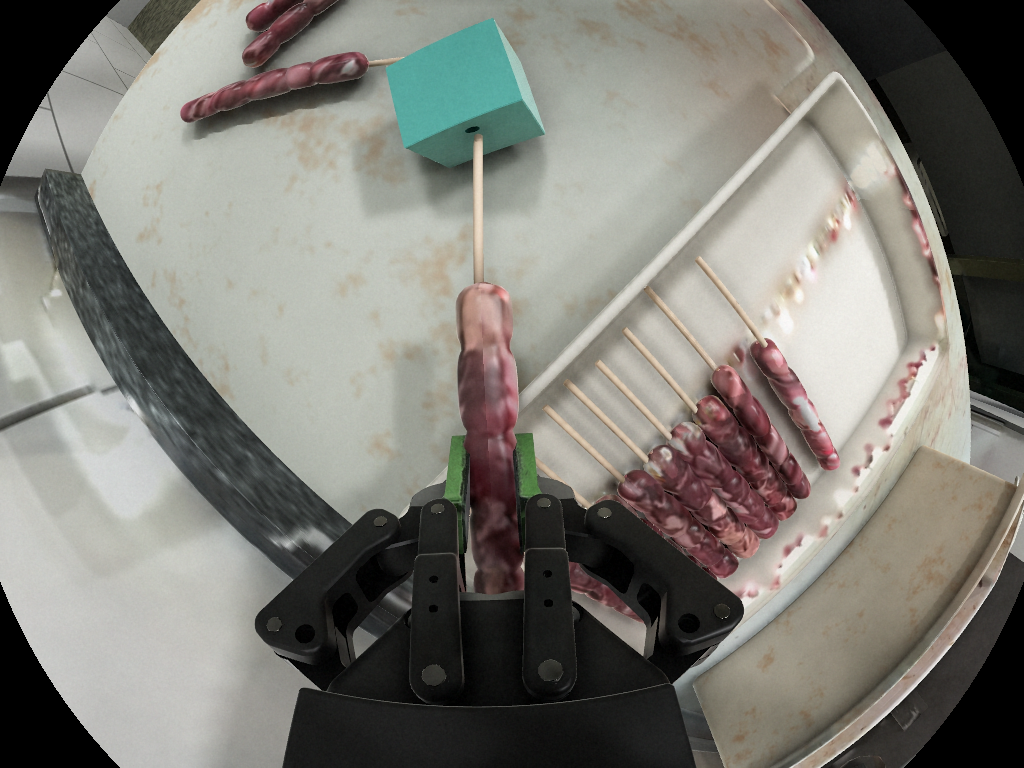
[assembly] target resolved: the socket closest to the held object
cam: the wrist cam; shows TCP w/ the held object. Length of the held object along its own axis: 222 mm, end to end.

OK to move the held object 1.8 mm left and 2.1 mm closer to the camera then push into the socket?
No. Swing the held object's rear end 11.6° right and 12.5° farther from the camera, pivoting on its leading end. Then make that move, and slide it straight in.
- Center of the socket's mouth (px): [472, 129]
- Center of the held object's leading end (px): [478, 135]
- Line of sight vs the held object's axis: 54.4°
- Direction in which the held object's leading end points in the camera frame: [-0.05, -1.00, -0.04]
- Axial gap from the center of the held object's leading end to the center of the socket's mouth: 2.9 mm
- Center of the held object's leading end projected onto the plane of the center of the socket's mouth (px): [476, 130]
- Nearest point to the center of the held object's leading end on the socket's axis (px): [473, 135]
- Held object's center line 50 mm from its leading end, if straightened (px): [506, 234]
